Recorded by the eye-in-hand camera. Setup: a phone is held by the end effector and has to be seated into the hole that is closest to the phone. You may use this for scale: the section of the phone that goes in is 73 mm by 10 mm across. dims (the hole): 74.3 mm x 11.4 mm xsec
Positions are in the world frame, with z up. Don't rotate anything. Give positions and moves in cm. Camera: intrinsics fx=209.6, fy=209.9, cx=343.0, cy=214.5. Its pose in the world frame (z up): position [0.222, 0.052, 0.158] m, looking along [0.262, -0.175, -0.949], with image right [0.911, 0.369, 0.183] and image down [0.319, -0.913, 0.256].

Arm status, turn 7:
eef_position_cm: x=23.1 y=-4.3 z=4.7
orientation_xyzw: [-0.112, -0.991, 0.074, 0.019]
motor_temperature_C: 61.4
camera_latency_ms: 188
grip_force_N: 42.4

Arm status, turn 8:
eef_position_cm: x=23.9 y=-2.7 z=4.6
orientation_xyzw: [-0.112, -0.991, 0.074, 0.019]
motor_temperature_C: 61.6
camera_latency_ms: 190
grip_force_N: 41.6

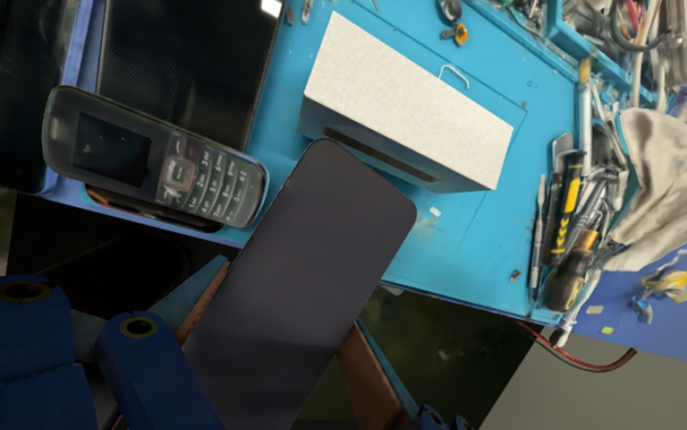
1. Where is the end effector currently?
x=23.9 y=-2.7 z=4.6
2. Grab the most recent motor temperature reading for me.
61.6 C
